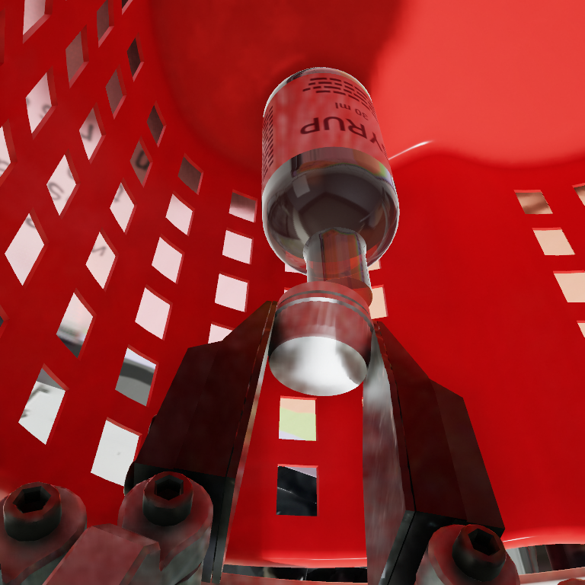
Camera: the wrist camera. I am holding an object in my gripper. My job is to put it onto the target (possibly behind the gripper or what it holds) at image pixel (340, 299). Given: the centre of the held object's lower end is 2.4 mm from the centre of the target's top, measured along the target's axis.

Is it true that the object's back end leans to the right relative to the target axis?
no
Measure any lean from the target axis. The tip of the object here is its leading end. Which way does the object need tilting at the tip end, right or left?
Left
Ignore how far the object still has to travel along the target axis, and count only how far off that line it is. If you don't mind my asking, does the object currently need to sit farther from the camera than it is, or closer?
closer
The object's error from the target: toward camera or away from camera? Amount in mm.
Away from camera, 1.5 mm.
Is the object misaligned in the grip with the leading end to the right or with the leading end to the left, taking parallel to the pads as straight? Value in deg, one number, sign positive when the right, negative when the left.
-0.9
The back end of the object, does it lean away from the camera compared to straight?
No
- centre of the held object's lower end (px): (323, 313)
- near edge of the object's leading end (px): (319, 279)
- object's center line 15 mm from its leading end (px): (317, 367)
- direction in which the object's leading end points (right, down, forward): [0.11, -0.71, 0.70]
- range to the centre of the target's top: 12.2 cm
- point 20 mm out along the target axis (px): (349, 373)
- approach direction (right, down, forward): [-0.03, -0.73, 0.68]
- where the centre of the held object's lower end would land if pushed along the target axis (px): (322, 306)
